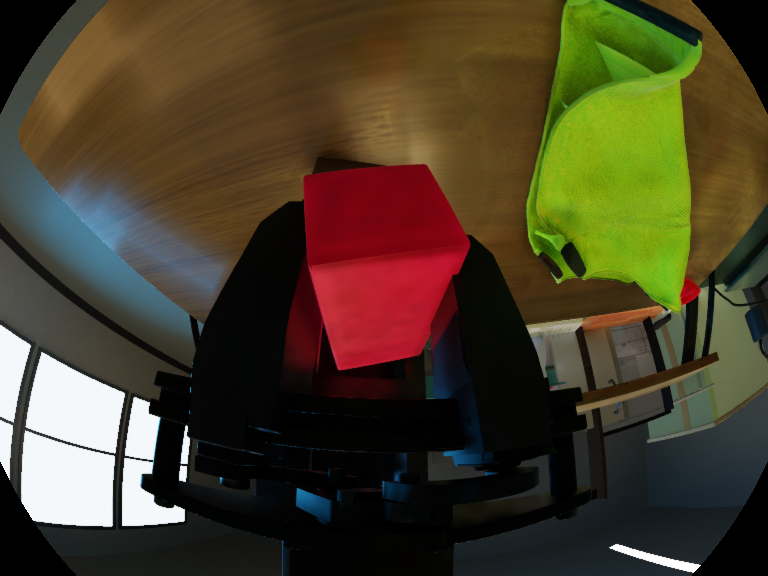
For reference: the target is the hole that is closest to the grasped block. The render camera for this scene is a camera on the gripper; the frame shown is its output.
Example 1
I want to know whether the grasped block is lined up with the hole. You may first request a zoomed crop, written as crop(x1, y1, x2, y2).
crop(230, 150, 510, 430)
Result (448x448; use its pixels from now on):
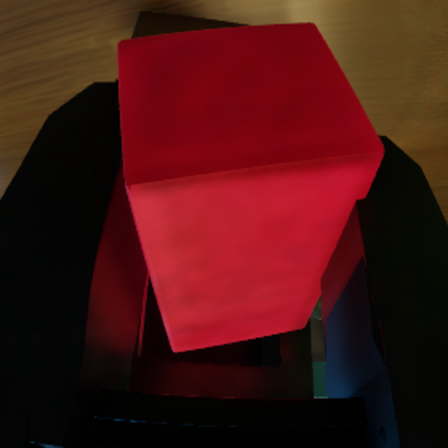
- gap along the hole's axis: 3.4 mm
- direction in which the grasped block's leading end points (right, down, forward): [-0.05, 0.54, 0.84]

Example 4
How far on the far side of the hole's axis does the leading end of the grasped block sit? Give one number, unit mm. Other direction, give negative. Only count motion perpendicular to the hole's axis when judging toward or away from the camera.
+3.3

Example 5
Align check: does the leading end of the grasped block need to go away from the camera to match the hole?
no
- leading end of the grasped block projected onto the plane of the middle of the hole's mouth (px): (225, 292)
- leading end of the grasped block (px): (227, 286)
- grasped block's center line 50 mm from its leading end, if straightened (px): (284, 141)
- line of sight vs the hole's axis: 23 deg
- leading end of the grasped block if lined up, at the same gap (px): (214, 296)

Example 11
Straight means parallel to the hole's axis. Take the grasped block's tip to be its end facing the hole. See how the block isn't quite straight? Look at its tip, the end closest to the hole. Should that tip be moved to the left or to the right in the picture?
Left
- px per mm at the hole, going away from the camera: 4.0
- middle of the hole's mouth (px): (212, 301)
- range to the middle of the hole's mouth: 10.8 cm
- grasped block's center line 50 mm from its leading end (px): (235, 131)
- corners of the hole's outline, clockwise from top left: (150, 238), (278, 251), (281, 367), (137, 357)

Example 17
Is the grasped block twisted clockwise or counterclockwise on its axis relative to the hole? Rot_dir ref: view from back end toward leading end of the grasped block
counterclockwise

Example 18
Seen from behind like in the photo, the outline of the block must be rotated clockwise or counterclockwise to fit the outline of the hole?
clockwise

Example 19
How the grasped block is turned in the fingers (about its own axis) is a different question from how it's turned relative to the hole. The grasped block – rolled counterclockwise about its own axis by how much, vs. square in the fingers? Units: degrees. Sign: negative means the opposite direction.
+13
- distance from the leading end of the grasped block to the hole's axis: 3.9 mm
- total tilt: 8 deg
